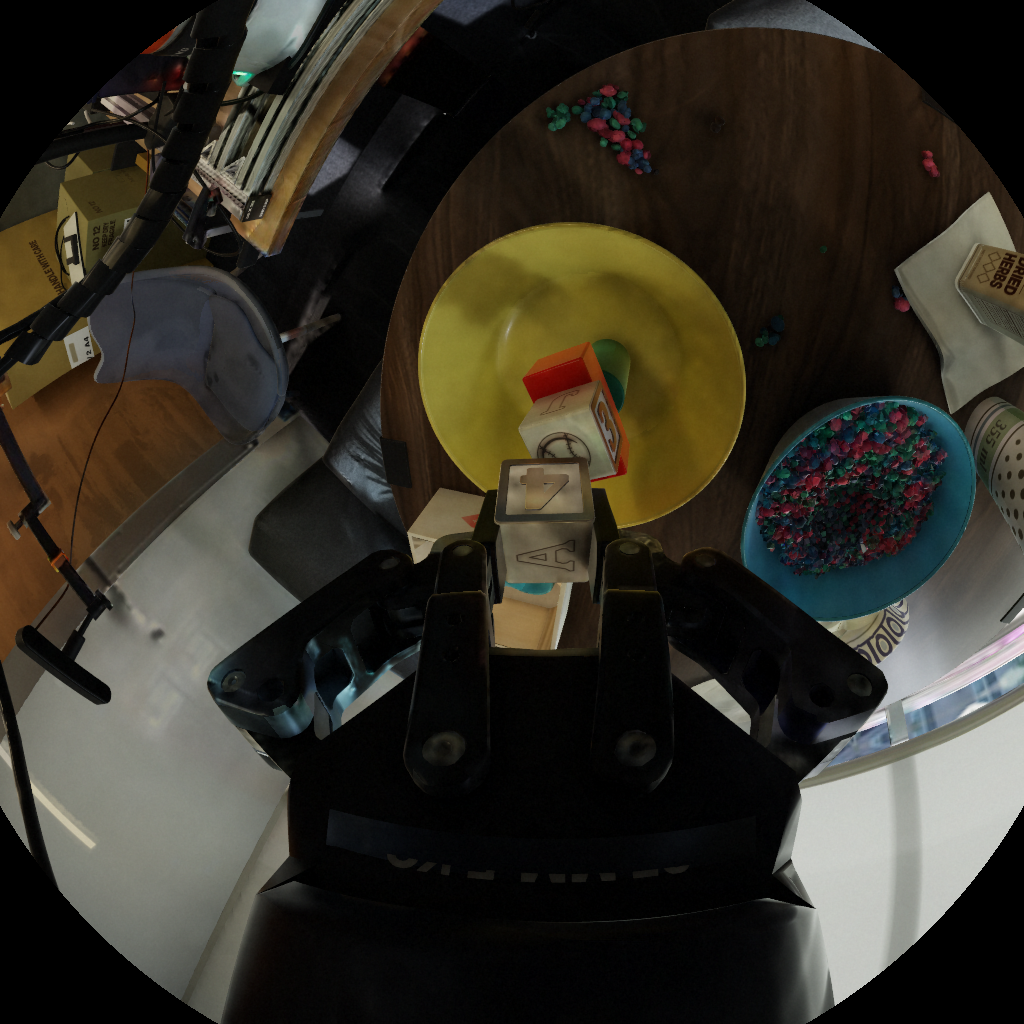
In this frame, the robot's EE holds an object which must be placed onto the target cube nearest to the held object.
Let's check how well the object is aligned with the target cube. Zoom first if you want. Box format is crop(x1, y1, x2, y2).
crop(420, 340, 680, 600)
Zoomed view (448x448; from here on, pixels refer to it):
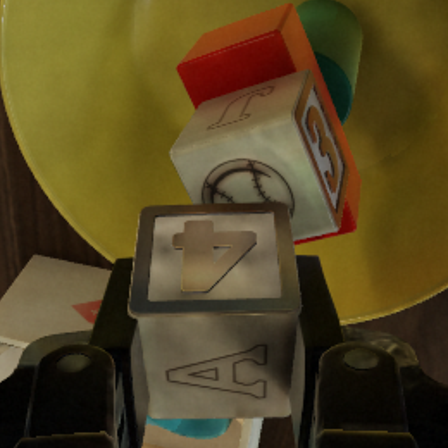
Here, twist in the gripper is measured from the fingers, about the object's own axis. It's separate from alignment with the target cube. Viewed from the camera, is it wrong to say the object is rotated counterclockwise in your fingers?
No
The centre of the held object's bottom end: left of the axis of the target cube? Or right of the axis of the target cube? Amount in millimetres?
Left, 1.9 mm
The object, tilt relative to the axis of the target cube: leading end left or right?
Left
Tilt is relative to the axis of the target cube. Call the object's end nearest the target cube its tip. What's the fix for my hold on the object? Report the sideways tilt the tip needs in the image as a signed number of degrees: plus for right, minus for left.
15°
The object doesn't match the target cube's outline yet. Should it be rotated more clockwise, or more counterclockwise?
It should be rotated more counterclockwise.
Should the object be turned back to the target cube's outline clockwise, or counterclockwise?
counterclockwise
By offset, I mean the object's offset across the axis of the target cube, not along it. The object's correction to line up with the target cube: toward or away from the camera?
Toward
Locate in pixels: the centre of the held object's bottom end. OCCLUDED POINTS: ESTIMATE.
[217, 259]
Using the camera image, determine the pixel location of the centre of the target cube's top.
[254, 193]
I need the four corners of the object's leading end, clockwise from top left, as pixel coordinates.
[140, 205], [287, 199], [284, 308], [155, 312]
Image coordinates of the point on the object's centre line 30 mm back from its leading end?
[217, 368]
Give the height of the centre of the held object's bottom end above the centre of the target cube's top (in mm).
15.5 mm
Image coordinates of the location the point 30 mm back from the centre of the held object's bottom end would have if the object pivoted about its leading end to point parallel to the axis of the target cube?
[176, 355]
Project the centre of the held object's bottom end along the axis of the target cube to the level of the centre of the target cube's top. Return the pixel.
[233, 221]
